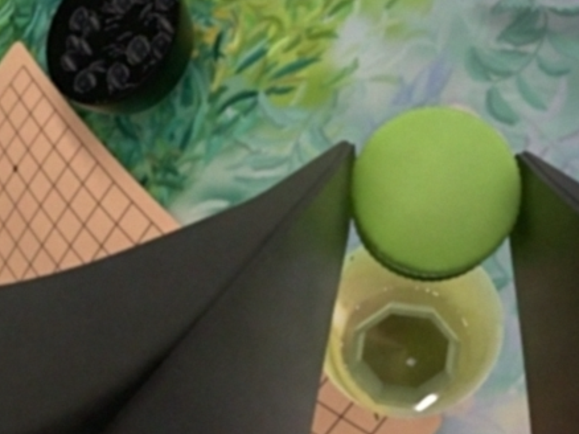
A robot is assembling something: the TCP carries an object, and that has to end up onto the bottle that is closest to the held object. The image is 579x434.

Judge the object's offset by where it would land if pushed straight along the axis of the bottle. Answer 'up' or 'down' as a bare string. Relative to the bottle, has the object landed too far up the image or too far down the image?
up

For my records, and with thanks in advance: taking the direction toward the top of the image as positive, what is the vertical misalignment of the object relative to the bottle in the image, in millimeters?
+36.7 mm

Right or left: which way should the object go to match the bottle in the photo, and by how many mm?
Left, 5.4 mm

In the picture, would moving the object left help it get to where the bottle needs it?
Yes

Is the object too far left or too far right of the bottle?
right
